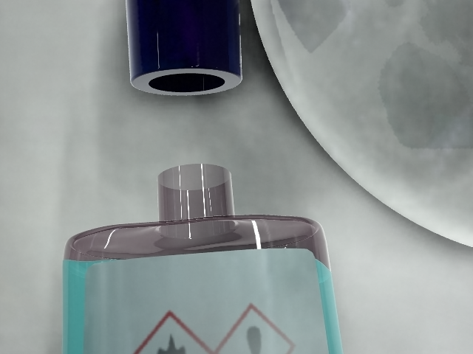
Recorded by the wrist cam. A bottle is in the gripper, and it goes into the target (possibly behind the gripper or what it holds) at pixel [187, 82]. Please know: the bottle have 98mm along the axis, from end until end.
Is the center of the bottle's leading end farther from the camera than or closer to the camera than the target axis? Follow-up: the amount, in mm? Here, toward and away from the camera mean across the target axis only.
3 mm farther

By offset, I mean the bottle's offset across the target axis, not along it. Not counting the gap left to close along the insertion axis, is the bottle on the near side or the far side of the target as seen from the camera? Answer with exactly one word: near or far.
far

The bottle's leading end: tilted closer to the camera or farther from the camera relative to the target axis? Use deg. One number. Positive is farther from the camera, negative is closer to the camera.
17

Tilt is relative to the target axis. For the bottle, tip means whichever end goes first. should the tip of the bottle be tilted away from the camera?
no

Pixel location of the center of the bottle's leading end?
[194, 177]

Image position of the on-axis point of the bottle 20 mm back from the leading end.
[200, 276]

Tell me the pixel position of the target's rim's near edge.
[186, 71]

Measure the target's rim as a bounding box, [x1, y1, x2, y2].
[148, 71, 224, 92]

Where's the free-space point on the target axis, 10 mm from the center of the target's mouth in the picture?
[190, 132]

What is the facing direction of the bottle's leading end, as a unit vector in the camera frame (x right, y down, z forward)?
[-0.09, -0.93, 0.35]

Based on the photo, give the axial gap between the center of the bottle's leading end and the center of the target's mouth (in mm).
19

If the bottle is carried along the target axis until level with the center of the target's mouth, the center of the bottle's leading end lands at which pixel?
[188, 85]
